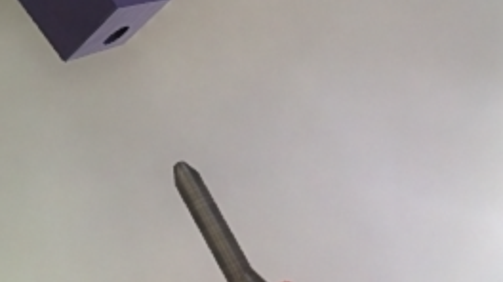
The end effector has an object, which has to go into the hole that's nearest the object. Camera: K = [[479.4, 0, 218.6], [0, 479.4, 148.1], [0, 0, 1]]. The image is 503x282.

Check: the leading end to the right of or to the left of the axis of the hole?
Left
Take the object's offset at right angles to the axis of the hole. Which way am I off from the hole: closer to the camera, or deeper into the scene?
Closer to the camera.
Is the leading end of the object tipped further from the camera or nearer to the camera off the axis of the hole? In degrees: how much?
Further, 17°
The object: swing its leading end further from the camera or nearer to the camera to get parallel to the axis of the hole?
Nearer
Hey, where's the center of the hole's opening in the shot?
[116, 35]
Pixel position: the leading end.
[178, 163]
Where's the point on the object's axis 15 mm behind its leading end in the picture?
[210, 222]
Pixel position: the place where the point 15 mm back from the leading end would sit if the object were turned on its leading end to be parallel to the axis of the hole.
[217, 217]
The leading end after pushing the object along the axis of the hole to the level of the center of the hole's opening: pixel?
[92, 45]
